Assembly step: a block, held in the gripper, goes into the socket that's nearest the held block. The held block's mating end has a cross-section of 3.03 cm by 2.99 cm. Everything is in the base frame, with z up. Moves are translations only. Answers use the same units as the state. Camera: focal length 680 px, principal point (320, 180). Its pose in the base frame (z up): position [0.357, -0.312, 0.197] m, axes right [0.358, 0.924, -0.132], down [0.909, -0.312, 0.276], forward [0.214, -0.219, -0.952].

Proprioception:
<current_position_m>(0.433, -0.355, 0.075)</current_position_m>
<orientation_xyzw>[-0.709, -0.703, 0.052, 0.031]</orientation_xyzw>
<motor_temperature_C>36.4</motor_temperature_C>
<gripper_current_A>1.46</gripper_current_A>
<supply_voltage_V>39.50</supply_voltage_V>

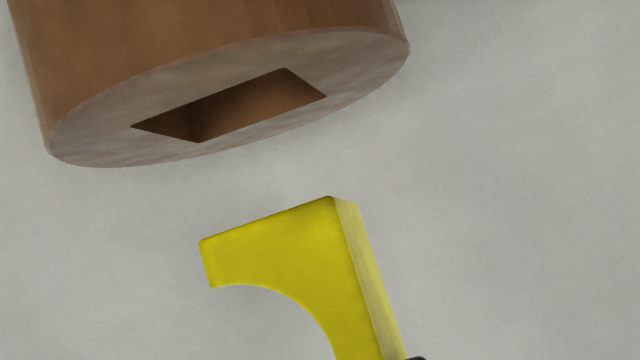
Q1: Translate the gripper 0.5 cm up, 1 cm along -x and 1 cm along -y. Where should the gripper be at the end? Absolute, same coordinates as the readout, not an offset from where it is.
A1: (0.423, -0.365, 0.080)
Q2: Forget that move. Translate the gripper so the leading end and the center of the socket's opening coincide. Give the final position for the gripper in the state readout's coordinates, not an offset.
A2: (0.407, -0.354, 0.078)
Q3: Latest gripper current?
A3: 1.46 A
